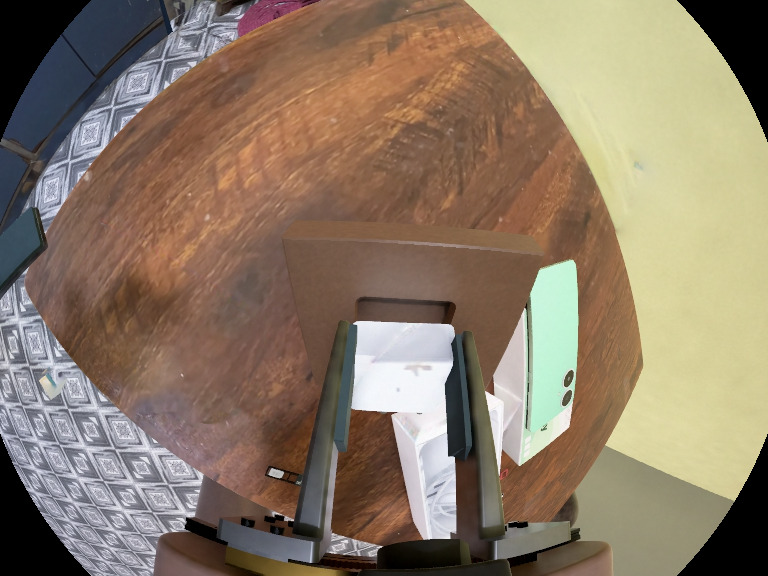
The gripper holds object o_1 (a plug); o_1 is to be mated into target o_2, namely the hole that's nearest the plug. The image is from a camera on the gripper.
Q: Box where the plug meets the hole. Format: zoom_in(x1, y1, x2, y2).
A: zoom_in(310, 260, 520, 470)
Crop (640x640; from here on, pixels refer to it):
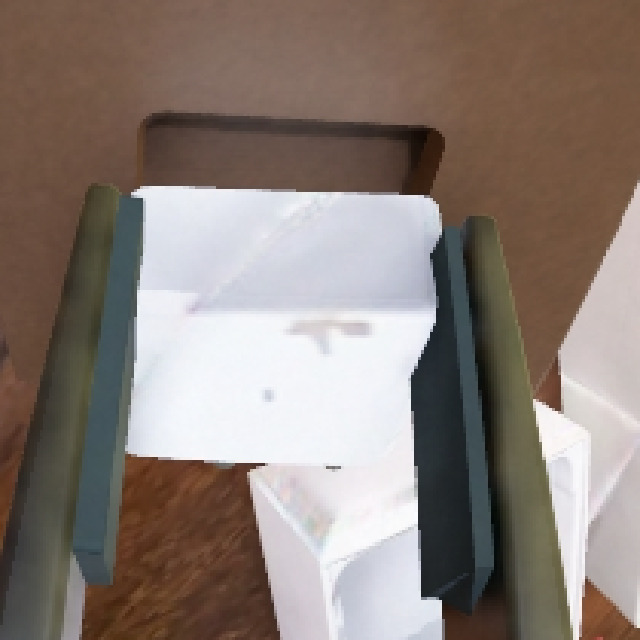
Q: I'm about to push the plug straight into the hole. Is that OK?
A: Yes. It's lined up and straight, so push it straight in.
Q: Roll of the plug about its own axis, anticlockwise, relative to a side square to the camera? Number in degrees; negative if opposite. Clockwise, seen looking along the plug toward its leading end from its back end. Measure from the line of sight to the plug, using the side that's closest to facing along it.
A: -1
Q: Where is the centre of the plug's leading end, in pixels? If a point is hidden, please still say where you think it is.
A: [269, 279]
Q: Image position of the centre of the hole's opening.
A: [275, 226]
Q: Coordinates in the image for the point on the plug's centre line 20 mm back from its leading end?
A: [266, 388]
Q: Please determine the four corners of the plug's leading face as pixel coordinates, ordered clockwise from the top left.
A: [114, 176], [435, 188], [393, 358], [136, 349]
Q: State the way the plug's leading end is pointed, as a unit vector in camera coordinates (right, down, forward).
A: [0.06, -0.61, 0.79]
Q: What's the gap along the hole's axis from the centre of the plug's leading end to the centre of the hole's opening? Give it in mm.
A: 11 mm
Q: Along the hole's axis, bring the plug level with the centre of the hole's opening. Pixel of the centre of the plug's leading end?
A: [271, 227]
